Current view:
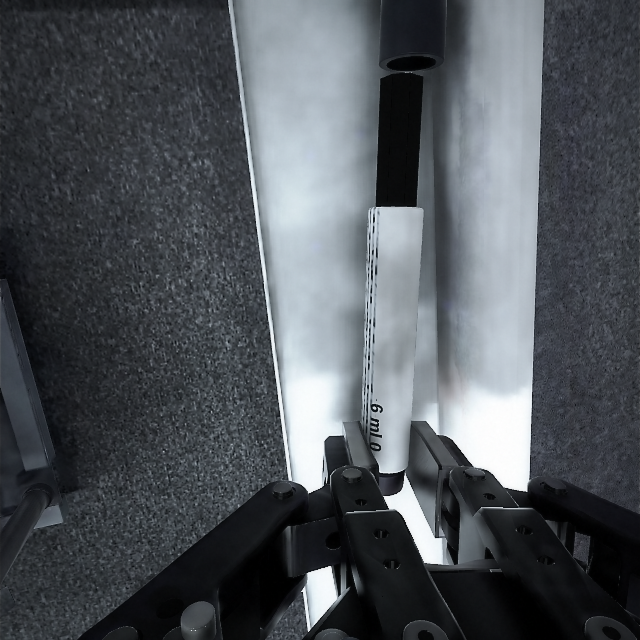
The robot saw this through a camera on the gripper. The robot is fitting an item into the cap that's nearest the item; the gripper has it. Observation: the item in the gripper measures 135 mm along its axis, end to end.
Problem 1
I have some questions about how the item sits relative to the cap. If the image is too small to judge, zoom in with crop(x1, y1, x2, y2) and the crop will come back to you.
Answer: crop(310, 0, 510, 200)
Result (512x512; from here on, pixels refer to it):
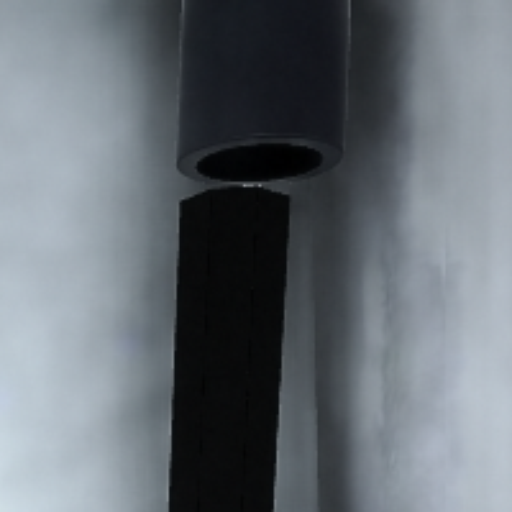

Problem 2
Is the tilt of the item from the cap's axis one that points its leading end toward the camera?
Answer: no

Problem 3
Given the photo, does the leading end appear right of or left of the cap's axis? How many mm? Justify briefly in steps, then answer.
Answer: Leading end at (235, 206), cap at (259, 160)
Gap along the axis ≈ 5.6 mm
Pushed straight in, it lands at (236, 155)
Its miss has a component of 22.8 px left
Scale that way ≈ 8.48 px/mm
Offset = 22.8 / 8.48 = 2.7 mm
So: left, 2.7 mm
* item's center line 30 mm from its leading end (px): (222, 465)
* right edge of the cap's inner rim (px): (324, 156)
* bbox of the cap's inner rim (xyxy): [195, 140, 323, 178]
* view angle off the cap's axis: 75 degrees
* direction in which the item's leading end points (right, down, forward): [0.02, -0.98, -0.18]
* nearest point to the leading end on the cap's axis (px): (257, 210)
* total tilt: 4 degrees
